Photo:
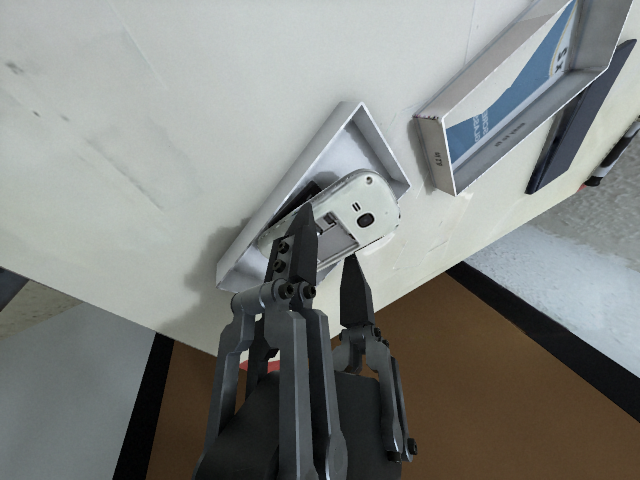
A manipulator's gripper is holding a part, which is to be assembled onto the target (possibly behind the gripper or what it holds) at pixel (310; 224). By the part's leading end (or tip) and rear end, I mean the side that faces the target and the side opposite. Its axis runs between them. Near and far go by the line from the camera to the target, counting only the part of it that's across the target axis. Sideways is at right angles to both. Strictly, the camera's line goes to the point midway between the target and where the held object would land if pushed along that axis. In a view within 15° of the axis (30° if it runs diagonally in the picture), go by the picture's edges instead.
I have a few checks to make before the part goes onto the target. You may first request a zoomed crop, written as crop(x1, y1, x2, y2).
crop(240, 90, 480, 330)
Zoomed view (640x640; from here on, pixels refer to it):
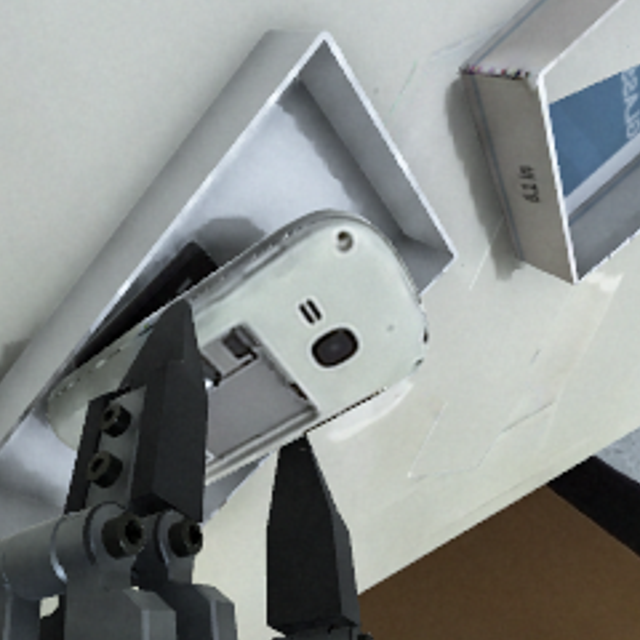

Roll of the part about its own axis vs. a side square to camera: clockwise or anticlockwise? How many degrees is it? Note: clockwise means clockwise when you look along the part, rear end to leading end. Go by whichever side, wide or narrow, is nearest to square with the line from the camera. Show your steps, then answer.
Across its leading end, its midline runs from [103, 444] to [393, 262]
Square to the camera, that would run from [67, 407] to [404, 317]
So it's rolled about 22° anticlockwise
Answer: 22° anticlockwise

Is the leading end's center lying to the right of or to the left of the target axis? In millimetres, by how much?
10.0 mm right

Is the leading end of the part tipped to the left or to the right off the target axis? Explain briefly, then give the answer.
Leading end at [232, 363]
10 mm back along its center line: [238, 385]
If it were straight, that would be at [247, 380]
The difference has a component of 9.7 px to the left
At about 3.58 px/mm, that's 9.7 / 3.58 = 2.7 mm
Its rear end leans asin(2.7 / 10) = 16° that way, so its leading end points to the right
Answer: right

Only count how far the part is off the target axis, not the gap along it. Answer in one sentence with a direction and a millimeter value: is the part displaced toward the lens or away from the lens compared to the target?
It is displaced 2.6 mm toward the lens.

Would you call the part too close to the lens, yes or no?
Yes

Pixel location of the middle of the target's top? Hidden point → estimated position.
[189, 358]

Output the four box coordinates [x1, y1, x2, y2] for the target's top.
[71, 244, 288, 447]

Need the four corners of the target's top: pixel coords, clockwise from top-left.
[71, 371], [203, 244], [288, 348], [177, 447]

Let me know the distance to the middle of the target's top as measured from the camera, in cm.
16.4 cm

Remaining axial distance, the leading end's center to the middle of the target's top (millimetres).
18.1 mm

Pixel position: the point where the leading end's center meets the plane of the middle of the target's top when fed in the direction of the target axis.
[210, 334]
